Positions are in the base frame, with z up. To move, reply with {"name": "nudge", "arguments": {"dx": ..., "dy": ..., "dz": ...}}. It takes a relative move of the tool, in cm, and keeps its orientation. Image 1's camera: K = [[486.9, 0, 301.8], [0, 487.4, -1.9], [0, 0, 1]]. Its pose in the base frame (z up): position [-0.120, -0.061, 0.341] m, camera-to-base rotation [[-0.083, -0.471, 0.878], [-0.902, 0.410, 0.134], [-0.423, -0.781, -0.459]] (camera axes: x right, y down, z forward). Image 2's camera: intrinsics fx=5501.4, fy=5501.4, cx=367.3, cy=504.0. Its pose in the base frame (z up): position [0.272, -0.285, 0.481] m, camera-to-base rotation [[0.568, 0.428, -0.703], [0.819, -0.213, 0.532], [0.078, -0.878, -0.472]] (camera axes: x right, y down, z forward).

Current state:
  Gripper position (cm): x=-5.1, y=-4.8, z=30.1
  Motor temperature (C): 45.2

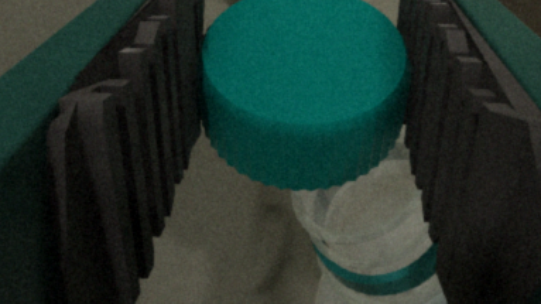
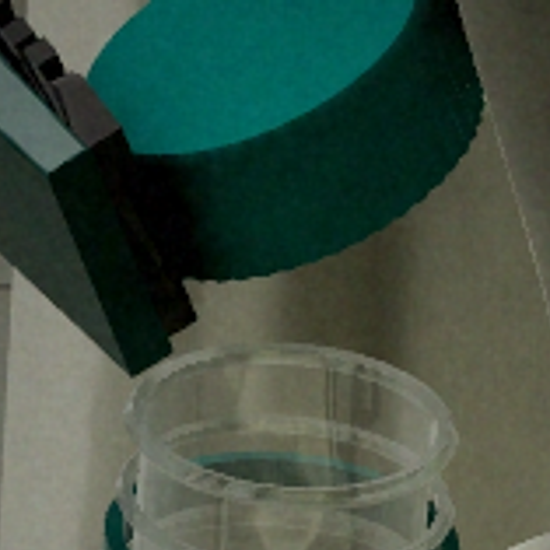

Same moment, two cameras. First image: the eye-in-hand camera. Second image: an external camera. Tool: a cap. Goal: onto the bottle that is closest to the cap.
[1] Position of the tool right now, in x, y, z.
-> x=-5.1, y=-4.8, z=30.1

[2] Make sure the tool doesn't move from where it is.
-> {"name": "nudge", "arguments": {"dx": 0.0, "dy": 0.0, "dz": 0.0}}
